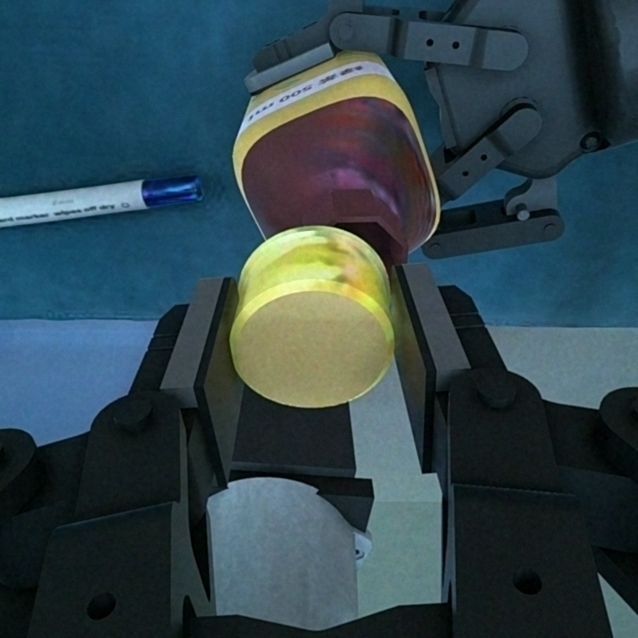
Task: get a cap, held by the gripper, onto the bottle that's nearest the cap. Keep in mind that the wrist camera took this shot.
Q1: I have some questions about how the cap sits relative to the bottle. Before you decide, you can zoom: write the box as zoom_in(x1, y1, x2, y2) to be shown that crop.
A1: zoom_in(180, 140, 470, 430)
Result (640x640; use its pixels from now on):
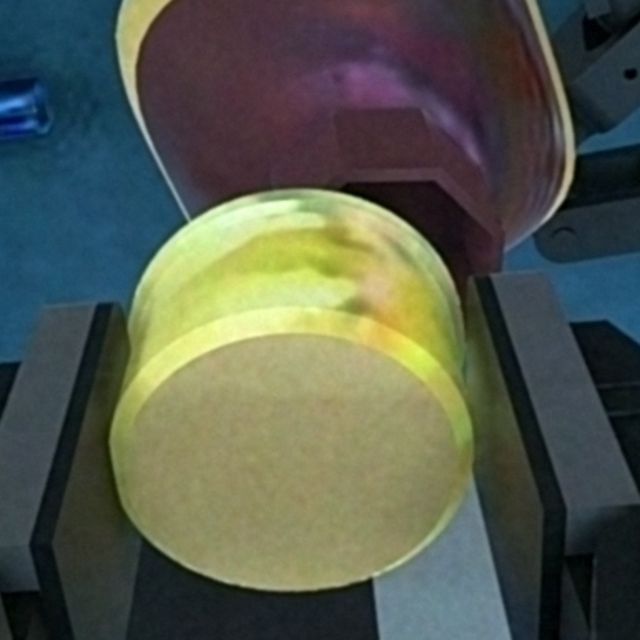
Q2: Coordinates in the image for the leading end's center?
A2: [296, 337]
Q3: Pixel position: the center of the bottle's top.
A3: [388, 277]
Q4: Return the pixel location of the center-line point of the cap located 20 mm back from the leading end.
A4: [297, 453]
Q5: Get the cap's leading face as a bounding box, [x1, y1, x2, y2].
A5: [131, 187, 461, 467]
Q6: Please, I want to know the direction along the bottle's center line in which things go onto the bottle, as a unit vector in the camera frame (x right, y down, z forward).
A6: [-0.03, -0.53, 0.85]
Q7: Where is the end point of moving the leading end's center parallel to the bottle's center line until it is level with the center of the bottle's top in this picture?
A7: [293, 264]
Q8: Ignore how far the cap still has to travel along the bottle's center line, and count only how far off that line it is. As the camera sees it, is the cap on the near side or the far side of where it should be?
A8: the near side
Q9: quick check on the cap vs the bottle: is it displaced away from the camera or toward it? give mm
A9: toward the camera, 3 mm
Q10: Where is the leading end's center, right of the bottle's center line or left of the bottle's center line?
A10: left
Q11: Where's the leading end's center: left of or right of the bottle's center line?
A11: left
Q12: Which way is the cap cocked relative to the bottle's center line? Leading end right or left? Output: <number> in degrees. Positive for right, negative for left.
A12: 1
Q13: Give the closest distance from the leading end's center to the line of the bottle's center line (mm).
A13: 11 mm
